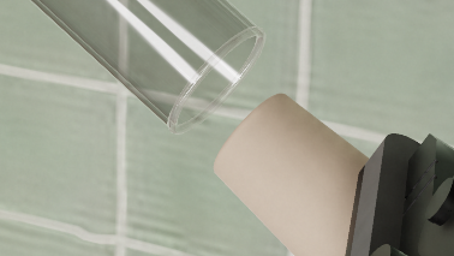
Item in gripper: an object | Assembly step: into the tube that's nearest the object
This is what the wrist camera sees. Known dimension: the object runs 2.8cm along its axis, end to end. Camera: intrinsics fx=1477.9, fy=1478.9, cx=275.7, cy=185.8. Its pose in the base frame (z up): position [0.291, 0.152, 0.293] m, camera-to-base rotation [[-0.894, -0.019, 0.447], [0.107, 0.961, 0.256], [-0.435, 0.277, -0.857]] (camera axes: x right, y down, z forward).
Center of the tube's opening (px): [220, 83]
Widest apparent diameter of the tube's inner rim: 120 px
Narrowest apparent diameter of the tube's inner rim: 29 px
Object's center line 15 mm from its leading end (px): [323, 199]
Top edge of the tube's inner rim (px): [260, 38]
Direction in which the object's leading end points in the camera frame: [-0.73, -0.66, 0.19]
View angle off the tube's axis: 76°
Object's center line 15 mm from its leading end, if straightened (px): [323, 199]
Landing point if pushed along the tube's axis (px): [213, 100]
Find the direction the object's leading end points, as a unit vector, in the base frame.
[0.75, -0.66, -0.02]
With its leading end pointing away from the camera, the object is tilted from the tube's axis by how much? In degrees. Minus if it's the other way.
1
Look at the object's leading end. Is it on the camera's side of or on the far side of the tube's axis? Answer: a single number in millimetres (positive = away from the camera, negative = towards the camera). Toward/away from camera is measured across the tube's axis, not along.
4
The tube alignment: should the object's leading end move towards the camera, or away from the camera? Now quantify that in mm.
Towards, 4 mm
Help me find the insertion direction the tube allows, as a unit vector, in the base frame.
[0.74, -0.67, -0.01]
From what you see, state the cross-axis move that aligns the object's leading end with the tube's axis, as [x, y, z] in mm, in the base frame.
[-2.7, -3.0, 2.2]
